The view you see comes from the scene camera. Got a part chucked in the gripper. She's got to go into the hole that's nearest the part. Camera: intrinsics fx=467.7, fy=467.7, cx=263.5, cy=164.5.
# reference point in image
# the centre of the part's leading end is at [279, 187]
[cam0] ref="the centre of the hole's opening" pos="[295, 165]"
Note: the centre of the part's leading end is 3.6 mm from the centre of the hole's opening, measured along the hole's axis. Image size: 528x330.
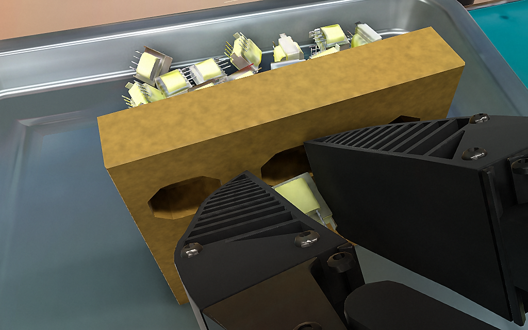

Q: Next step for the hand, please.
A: Tilt the part's tail end 4° left and 12° to the near side, pivoting on its leading end. Shift the part 6.7 mm right and 1.6 mm to the near side. Then guide it straight in.
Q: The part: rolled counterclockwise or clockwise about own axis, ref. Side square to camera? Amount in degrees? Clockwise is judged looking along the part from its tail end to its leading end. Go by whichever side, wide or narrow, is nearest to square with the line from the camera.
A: 15° clockwise
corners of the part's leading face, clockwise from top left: [251, 194], [308, 170], [305, 181], [251, 204]
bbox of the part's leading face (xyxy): [251, 170, 308, 204]
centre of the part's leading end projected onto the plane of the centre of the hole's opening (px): [275, 178]
